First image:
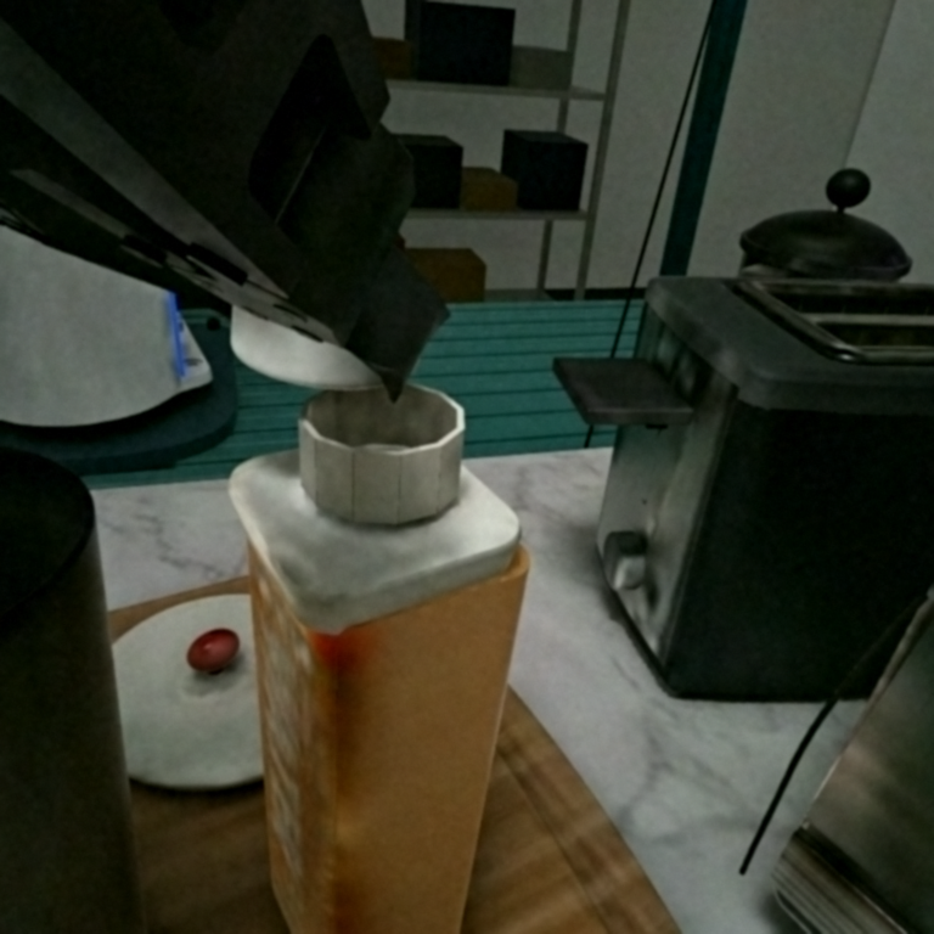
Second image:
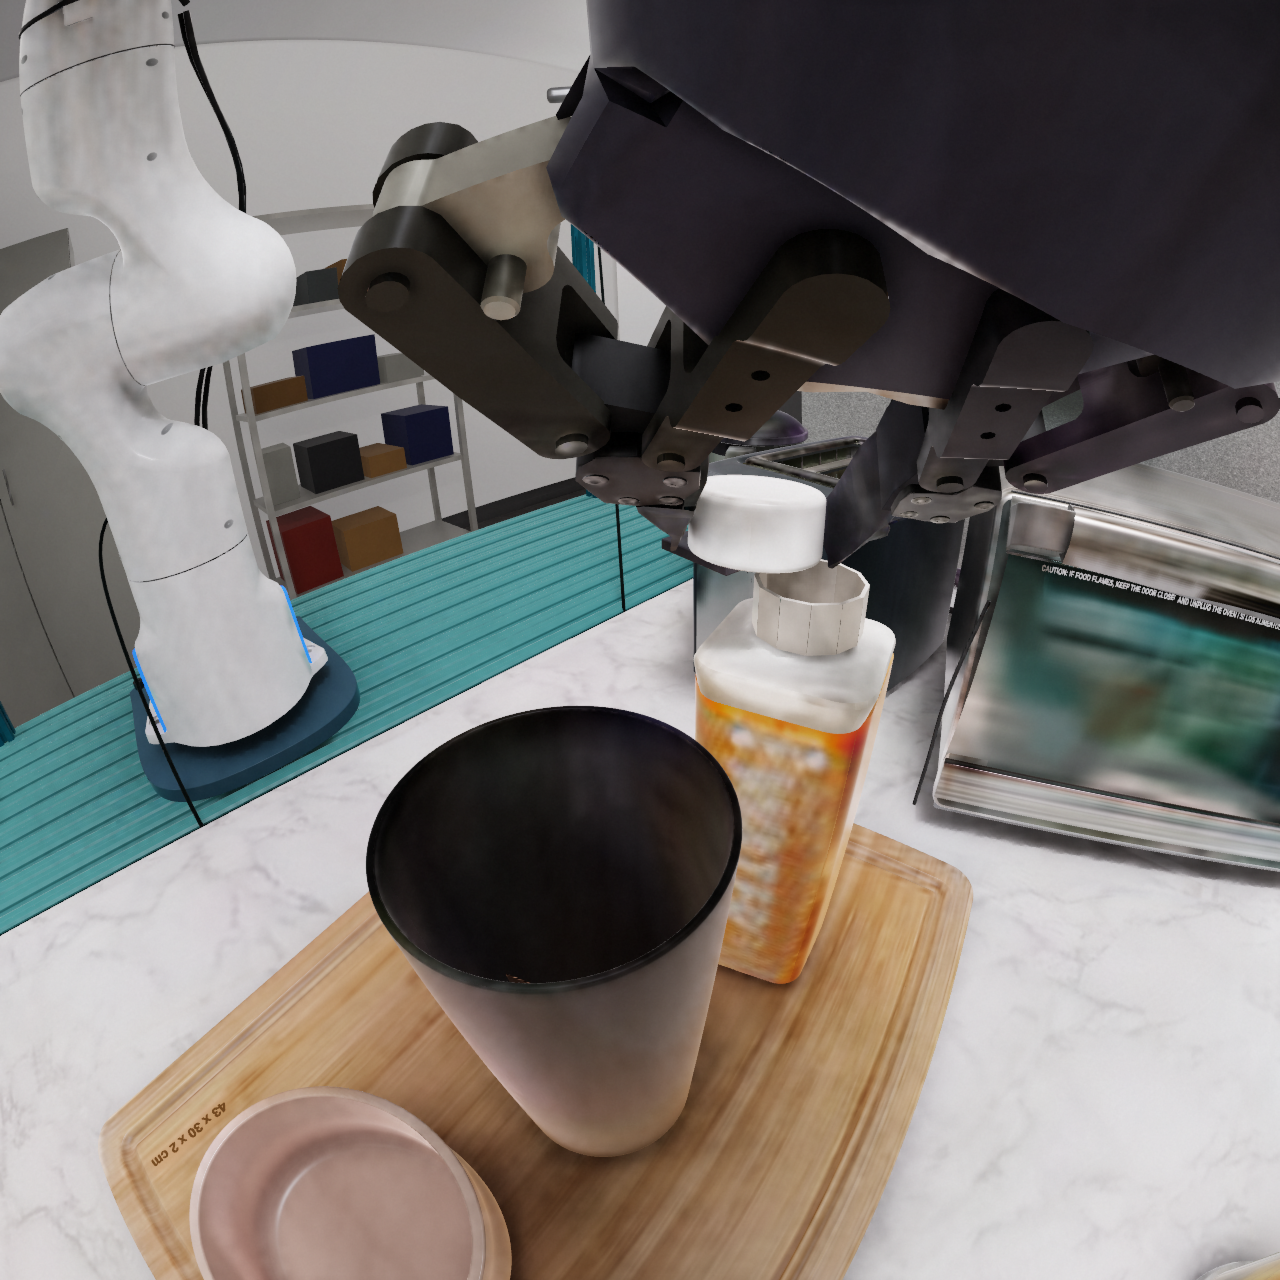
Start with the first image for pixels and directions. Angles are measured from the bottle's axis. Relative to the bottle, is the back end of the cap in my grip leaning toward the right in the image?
Yes
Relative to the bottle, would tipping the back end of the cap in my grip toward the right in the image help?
No
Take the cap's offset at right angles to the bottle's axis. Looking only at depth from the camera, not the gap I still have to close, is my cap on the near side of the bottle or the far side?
It's on the far side.
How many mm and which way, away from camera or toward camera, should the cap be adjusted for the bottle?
13.9 mm toward the camera.
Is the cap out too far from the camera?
Yes
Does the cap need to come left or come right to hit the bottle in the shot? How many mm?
Right, 12.6 mm
